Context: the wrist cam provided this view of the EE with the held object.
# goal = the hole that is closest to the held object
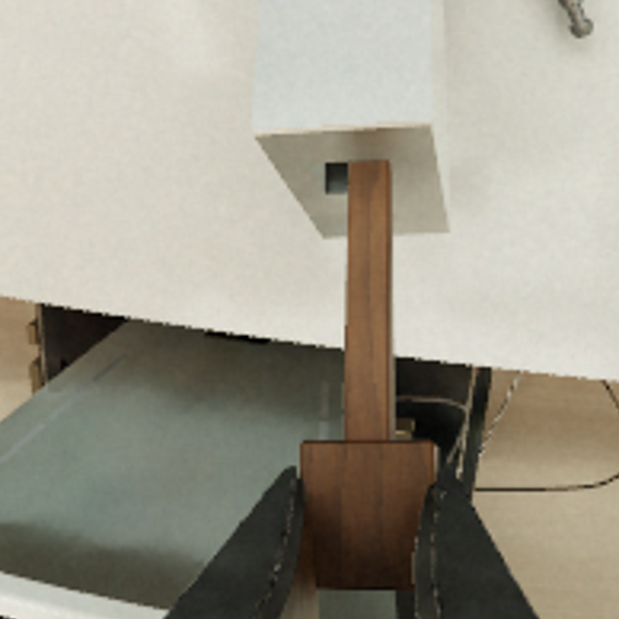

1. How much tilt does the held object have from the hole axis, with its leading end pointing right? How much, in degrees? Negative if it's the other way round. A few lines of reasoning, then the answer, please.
Leading end at [371, 165]
50 mm back along its center line: [371, 513]
If it were straight, that would be at [375, 513]
The difference has a component of 3.8 px left
At about 7.36 px/mm, that's 3.8 / 7.36 = 0.5 mm
Its tail end leans asin(0.5 / 50) = 1° that way, so its leading end points right
Answer: 1
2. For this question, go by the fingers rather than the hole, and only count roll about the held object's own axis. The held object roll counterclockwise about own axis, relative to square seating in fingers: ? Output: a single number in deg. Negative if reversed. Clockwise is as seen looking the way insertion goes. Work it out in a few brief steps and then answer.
Across its leading end, its midline runs from [350, 166] to [391, 165]
Square in the fingers, that would run from [350, 166] to [391, 165]
So it's rolled about 0°
Answer: 0
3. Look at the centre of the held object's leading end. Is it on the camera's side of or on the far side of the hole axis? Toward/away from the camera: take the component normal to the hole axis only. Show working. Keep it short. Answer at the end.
Leading end at [371, 165], hole at [347, 178]
Gap along the axis ≈ 0.9 mm
Pushed straight in, it lands at [371, 159]
Its miss has a component of 18.6 px towards the camera
Scale that way ≈ 2.33 px/mm
Offset = 18.6 / 2.33 = 8.0 mm
Answer: Camera's side
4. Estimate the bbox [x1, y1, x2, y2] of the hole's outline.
[307, 160, 384, 194]
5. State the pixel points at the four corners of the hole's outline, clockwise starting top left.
[307, 163], [373, 160], [384, 191], [325, 194]
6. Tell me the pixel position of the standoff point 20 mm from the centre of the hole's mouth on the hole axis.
[347, 303]
